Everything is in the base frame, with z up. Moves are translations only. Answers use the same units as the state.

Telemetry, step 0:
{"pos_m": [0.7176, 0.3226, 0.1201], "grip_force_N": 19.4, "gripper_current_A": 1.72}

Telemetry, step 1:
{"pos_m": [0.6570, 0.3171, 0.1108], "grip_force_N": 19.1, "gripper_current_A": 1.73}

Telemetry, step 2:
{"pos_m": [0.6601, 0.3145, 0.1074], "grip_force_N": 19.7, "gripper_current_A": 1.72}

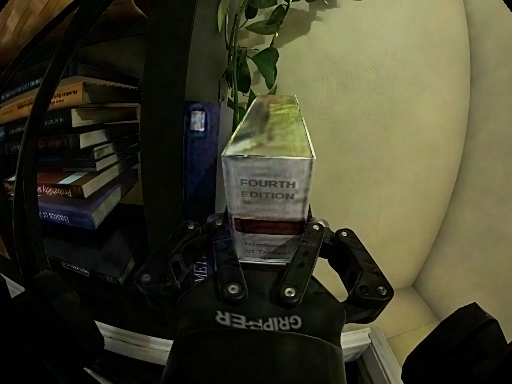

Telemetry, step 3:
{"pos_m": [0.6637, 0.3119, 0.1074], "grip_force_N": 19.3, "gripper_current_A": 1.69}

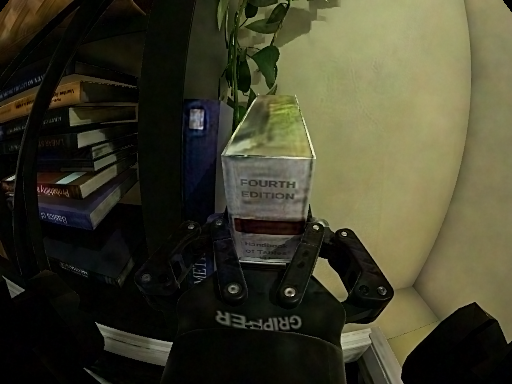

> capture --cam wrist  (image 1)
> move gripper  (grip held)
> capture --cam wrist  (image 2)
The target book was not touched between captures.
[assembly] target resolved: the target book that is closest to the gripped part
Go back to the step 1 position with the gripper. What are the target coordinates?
[0.6570, 0.3171, 0.1108]
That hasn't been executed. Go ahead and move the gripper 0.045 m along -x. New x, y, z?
[0.6187, 0.3119, 0.1074]
